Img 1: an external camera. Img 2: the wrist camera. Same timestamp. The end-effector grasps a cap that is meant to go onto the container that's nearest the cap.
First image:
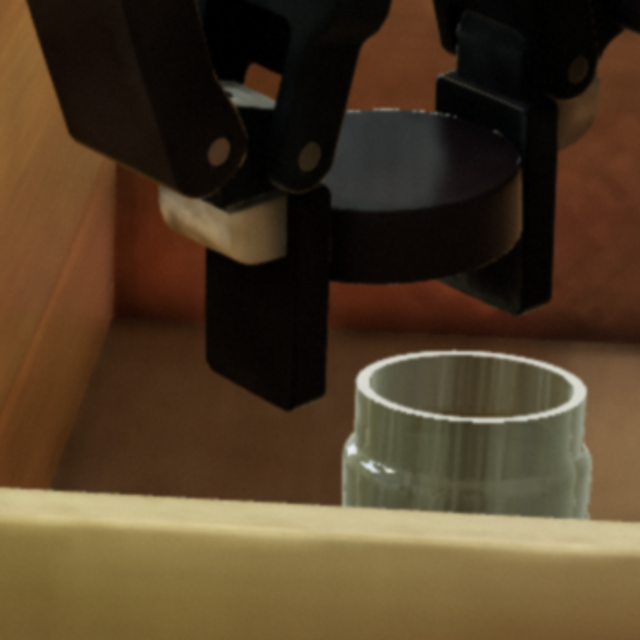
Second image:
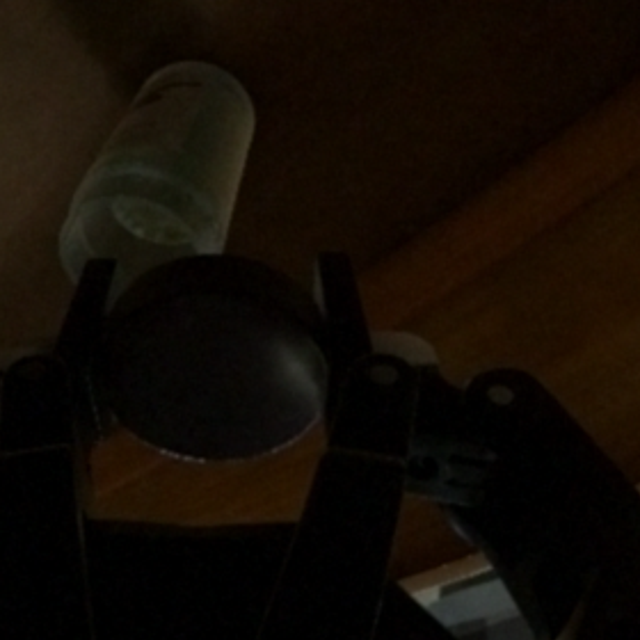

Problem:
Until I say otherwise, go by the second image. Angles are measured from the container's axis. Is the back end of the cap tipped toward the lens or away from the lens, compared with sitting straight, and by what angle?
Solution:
Toward the lens, 6°

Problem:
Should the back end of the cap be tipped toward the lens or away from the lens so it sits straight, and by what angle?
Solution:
Away from the lens, 6°

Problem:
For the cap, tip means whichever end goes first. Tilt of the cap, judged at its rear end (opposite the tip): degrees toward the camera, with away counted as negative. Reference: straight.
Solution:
6°

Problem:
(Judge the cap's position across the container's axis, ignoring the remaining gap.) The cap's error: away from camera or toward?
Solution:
Toward the camera.

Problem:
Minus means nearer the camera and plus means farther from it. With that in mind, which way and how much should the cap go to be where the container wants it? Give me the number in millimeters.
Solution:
+14.0 mm

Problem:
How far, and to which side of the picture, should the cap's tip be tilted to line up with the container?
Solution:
6° to the right

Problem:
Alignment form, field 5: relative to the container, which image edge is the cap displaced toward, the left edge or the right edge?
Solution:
Right edge

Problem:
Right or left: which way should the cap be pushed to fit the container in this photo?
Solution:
It should be pushed to the left.
